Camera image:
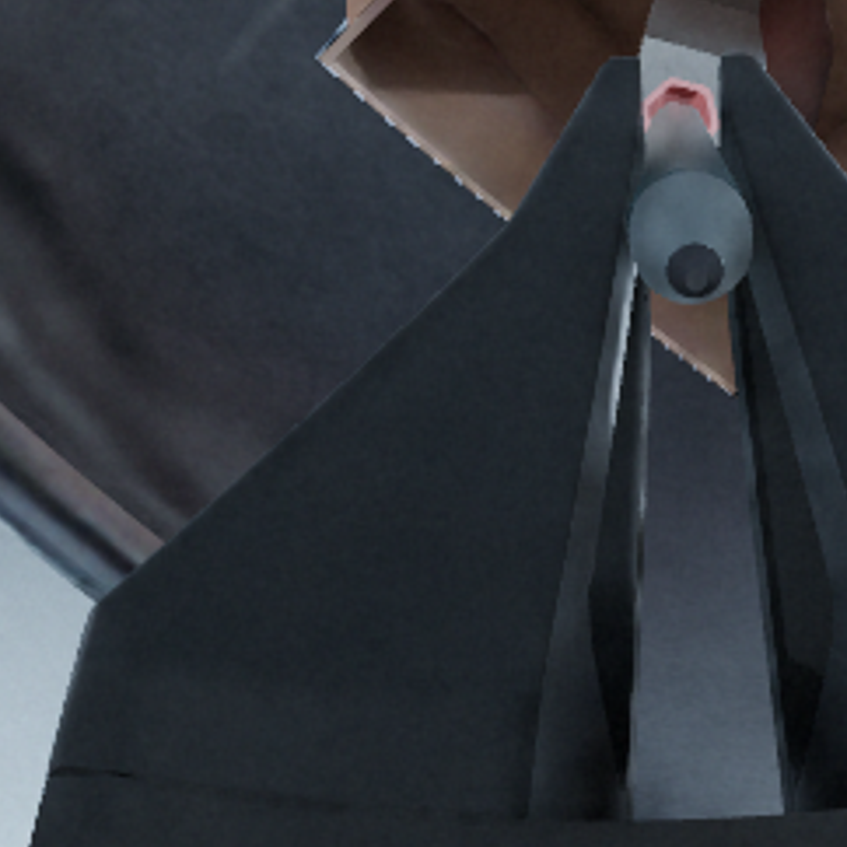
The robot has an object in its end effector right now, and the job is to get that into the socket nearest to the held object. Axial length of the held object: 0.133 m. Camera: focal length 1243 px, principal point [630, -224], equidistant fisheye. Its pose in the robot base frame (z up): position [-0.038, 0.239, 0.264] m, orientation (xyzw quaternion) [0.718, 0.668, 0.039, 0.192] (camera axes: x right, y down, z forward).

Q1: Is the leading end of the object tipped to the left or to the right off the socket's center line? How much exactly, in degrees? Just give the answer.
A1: left, 1°

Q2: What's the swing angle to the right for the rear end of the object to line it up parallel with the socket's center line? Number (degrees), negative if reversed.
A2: -1

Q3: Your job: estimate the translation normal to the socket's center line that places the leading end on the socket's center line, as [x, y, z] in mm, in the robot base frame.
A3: [2.3, -0.1, 0.8]

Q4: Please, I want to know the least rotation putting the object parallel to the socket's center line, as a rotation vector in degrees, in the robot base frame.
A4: [3, 13, -1]

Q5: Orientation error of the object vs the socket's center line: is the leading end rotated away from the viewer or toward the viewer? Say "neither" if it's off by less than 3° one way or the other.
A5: away

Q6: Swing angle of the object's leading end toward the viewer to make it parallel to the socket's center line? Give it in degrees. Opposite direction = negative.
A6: 13

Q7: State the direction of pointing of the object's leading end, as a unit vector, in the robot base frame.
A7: [0.52, -0.20, -0.83]

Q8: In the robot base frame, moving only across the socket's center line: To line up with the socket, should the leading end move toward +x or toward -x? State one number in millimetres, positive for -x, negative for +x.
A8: -2.3

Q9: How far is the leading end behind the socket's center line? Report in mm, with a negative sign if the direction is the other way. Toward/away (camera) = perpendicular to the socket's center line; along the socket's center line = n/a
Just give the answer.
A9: -2.4

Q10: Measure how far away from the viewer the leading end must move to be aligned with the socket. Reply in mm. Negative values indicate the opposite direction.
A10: 2.4

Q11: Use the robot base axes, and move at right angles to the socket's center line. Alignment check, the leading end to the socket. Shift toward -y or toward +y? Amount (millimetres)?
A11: -y, 0.1 mm

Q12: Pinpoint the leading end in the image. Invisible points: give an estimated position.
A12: [676, 128]

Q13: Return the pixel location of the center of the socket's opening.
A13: [679, 116]

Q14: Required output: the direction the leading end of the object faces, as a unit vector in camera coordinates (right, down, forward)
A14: [0.03, 0.22, 0.98]

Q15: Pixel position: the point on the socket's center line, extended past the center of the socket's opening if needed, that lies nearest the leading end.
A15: [676, 142]

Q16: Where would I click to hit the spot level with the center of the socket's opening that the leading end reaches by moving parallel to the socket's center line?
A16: [679, 103]
